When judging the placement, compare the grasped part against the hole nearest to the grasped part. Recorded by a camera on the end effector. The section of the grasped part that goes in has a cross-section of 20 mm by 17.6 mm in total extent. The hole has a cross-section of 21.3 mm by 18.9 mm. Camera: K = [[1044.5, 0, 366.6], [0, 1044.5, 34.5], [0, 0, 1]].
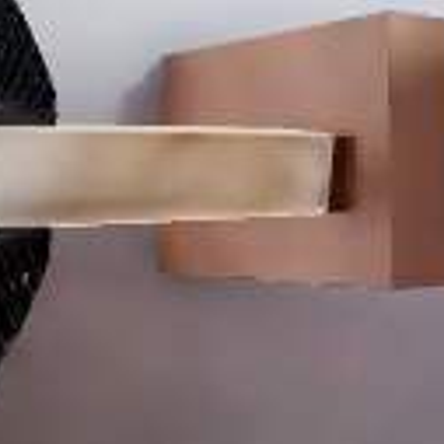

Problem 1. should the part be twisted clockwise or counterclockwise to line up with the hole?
counterclockwise
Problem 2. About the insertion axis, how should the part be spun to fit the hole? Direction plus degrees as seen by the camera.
CCW 7°
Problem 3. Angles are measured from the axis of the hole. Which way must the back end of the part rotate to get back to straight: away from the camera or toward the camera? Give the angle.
Toward the camera, 2°
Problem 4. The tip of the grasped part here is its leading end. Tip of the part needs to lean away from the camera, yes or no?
Yes
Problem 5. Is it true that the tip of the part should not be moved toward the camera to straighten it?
Yes
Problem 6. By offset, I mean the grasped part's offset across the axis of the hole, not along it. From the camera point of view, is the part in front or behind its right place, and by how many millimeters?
Behind, 2.4 mm
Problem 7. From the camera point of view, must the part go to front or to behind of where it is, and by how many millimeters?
To front, 2.4 mm
